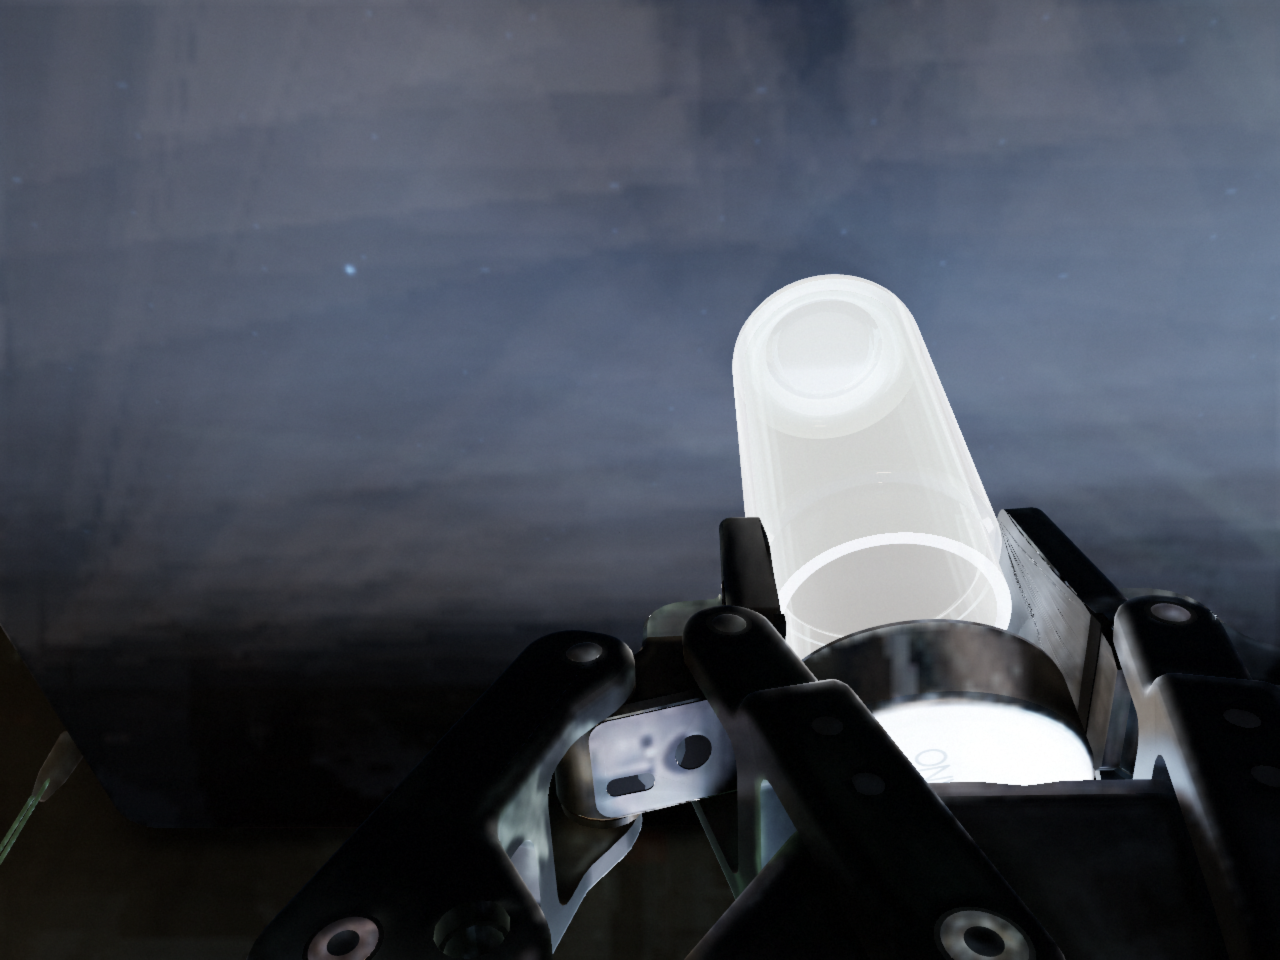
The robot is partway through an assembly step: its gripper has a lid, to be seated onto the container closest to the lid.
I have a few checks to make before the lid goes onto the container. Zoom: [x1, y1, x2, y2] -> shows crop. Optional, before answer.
[720, 480, 1160, 920]
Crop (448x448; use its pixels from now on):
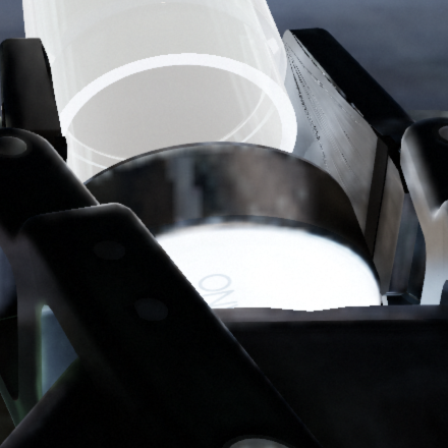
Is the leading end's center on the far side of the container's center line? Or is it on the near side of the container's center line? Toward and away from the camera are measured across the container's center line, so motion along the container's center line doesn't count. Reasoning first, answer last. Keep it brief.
Leading end at (194, 239), container at (171, 146)
Gap along the axis ≈ 16.5 mm
Pushed straight on, it lands at (175, 156)
Its miss has a component of 11.2 px to the far side
Scale that way ≈ 4.39 px/mm
Offset = 11.2 / 4.39 = 2.6 mm
Final answer: far side
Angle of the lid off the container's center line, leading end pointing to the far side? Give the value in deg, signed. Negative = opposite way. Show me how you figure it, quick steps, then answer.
If it were straight, the lid would be seen about 52° from end-on
It's seen about 56° from end-on
Its back end leans 56 - 52 = 4° to the far side, so its leading end points to the near side
Final answer: -4
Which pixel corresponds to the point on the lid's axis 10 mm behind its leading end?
(208, 300)
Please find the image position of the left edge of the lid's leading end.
(47, 263)
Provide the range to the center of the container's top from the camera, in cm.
16.2 cm
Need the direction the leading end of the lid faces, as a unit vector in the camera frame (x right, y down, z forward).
[0.02, -0.65, 0.76]
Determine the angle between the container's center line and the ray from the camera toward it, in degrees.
47°
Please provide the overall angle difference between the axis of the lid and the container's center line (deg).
4°
